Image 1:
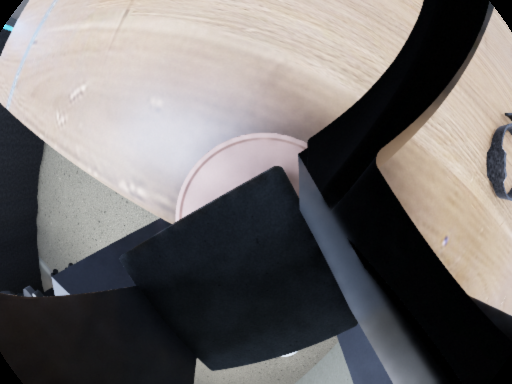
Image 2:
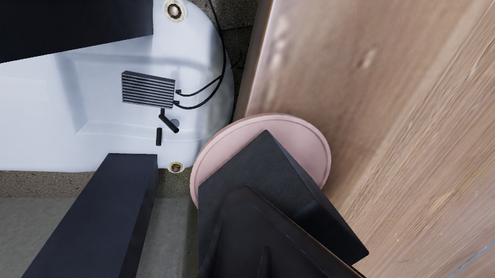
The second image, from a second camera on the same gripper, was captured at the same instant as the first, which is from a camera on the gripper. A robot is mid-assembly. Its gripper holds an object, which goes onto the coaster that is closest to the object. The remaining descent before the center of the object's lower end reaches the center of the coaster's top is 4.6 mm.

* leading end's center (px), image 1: [252, 239]

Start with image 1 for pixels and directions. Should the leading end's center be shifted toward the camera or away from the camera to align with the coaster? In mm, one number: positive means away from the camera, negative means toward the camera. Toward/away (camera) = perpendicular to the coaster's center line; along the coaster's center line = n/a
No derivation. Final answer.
-5

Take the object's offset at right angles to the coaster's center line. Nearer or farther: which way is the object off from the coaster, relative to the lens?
Farther
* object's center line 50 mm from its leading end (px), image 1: [236, 300]
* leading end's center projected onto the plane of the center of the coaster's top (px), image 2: [257, 176]

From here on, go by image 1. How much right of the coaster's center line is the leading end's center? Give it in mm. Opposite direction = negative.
-5

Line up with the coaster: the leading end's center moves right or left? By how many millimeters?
right, 5 mm
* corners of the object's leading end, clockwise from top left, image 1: [182, 217], [275, 165], [323, 256], [234, 297]
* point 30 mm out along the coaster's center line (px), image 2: [280, 218]
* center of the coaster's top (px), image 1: [263, 228]

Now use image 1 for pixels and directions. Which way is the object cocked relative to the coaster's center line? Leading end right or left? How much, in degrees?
right, 0.9 degrees
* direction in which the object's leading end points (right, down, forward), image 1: [0.07, -0.12, 0.99]
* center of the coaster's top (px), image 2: [264, 180]
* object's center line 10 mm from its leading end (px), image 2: [263, 193]
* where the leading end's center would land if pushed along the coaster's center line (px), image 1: [253, 236]
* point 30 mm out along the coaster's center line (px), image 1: [261, 252]
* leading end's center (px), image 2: [258, 181]
